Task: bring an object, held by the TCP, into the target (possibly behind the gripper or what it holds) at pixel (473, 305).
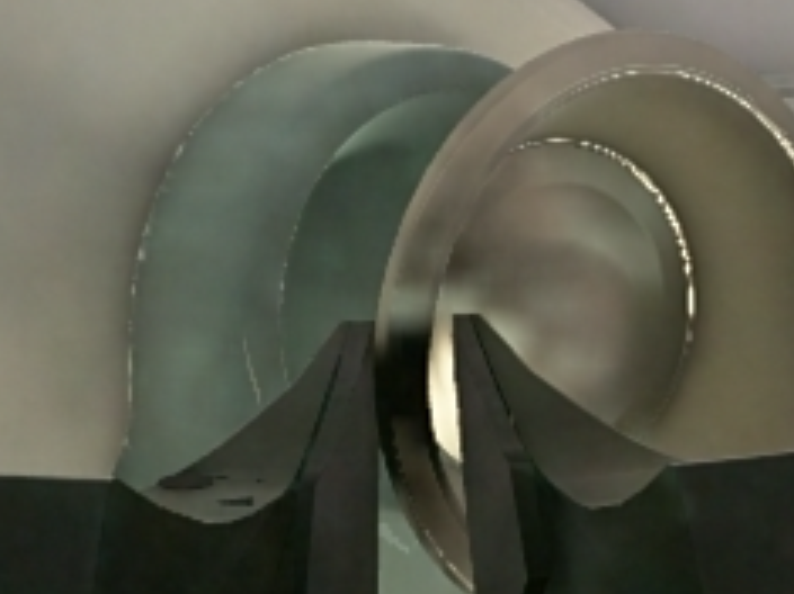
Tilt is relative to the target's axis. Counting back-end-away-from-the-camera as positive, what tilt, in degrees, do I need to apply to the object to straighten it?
15 degrees

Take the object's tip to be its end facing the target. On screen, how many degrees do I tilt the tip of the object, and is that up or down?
2°, down

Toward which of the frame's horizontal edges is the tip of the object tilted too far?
Toward the top edge
